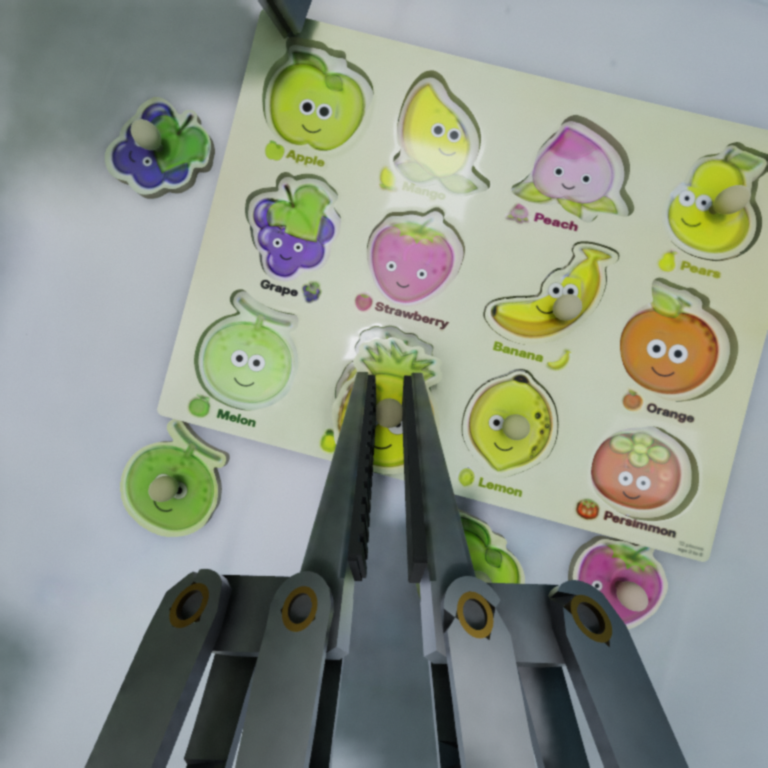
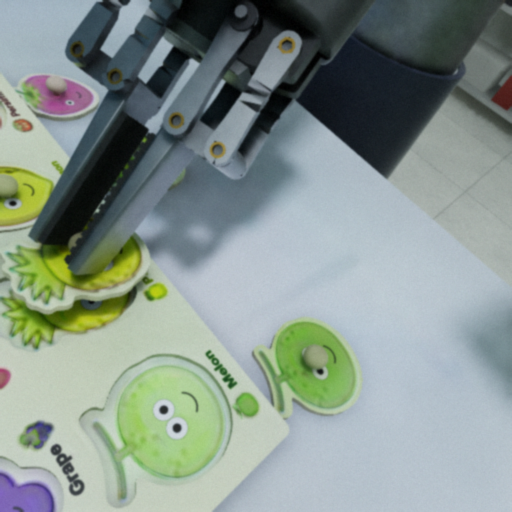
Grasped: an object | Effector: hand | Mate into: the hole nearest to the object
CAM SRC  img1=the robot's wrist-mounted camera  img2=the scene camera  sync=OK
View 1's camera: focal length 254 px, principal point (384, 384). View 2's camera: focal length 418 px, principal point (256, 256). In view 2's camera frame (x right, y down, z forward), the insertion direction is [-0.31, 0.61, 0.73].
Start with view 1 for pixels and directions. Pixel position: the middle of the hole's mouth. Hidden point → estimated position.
(386, 386)
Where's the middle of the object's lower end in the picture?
(388, 405)
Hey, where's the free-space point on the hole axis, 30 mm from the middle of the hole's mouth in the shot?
(387, 386)
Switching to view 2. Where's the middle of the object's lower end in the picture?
(80, 261)
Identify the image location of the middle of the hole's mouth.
(65, 291)
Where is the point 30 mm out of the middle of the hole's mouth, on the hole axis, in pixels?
(64, 252)
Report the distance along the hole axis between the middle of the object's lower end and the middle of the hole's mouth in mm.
14.3 mm
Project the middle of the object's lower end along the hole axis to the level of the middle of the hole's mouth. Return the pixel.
(80, 279)
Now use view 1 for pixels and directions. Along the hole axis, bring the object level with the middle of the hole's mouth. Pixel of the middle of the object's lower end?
(387, 403)
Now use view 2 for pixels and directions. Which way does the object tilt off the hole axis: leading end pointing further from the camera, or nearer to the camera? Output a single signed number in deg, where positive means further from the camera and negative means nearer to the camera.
-3.5
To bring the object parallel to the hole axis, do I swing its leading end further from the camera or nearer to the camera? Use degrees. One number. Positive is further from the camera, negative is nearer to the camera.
3.5
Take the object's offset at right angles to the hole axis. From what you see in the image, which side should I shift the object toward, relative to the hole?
The left
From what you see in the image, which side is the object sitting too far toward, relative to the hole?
The right
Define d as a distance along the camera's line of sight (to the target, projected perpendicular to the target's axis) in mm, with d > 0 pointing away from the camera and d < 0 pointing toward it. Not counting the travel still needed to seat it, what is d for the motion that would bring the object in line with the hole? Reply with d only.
-6.5
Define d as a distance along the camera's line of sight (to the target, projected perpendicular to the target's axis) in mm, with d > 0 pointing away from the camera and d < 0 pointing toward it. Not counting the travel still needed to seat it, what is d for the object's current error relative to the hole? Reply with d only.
6.5
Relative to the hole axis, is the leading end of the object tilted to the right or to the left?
left
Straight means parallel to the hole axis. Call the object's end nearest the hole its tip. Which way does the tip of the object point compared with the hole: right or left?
Left
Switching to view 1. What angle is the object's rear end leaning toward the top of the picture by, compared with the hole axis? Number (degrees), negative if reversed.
-5.7
